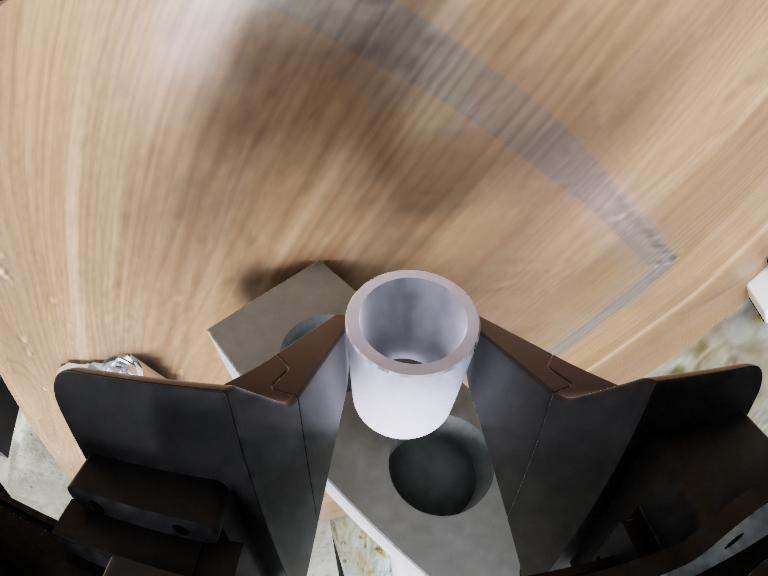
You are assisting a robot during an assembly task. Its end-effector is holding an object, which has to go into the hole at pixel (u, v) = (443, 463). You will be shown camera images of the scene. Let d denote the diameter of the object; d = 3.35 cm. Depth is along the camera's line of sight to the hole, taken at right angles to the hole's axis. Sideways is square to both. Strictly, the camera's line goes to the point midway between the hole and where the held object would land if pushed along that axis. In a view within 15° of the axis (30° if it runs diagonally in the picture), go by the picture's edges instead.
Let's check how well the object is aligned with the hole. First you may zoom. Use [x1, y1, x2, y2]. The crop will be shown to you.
[200, 226, 550, 576]
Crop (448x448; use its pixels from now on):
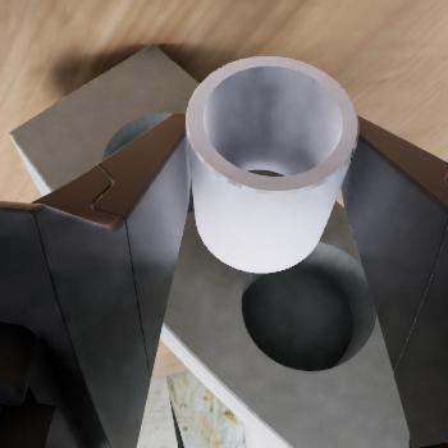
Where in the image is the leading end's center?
(260, 213)
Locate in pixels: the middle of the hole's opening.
(311, 303)
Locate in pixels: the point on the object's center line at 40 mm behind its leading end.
(273, 118)
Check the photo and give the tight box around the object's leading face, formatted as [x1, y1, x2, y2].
[195, 159, 324, 273]
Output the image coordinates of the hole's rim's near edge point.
(281, 364)
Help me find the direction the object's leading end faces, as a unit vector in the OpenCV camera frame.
[-0.02, 0.67, 0.74]
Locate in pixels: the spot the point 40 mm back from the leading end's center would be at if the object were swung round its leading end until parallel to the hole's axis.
(284, 124)
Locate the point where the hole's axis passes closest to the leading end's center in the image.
(327, 284)
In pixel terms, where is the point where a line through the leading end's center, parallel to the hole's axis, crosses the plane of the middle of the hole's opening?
(252, 240)
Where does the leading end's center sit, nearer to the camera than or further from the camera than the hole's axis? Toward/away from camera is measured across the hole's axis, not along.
Further
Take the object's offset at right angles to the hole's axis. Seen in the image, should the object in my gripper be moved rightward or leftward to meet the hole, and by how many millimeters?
Rightward, 23 mm
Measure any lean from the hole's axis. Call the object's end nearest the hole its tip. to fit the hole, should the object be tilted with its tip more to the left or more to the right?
left
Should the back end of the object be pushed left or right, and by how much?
Right, 3.4°
